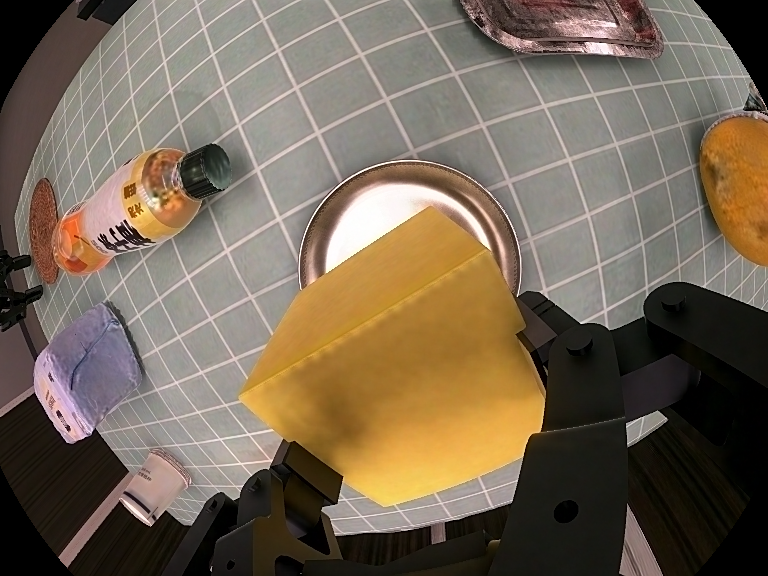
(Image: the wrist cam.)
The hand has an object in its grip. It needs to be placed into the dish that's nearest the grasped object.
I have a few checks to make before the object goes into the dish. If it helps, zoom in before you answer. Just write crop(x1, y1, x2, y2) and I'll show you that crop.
crop(90, 40, 560, 510)
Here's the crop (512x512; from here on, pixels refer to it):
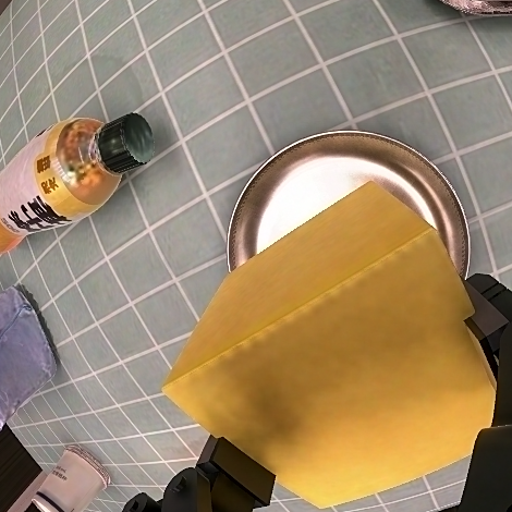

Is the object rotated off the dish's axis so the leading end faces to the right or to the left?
Left

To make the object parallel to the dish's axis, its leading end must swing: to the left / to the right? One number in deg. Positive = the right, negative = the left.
5

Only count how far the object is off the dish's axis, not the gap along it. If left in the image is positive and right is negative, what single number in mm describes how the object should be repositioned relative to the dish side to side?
-2 mm

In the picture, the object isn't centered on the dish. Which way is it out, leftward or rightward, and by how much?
Leftward, 2 mm

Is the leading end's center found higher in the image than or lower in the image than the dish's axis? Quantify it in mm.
Lower, 6 mm

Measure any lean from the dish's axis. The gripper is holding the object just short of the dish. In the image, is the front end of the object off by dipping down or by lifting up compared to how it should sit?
up

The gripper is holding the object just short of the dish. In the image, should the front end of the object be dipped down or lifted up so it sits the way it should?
down

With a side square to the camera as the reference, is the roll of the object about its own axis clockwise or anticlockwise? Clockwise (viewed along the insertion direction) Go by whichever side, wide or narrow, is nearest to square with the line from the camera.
Anticlockwise
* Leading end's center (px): (342, 296)
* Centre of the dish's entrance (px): (347, 259)
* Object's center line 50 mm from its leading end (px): (353, 375)
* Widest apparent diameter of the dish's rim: 236 px
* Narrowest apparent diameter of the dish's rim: 229 px

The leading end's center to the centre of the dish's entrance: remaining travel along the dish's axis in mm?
Can't tell exactly when looking along the axis: about 38 to 56 mm. A side view would help.
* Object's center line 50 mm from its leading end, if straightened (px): (338, 359)
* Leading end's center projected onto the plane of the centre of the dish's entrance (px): (343, 270)
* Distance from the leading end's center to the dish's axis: 7 mm
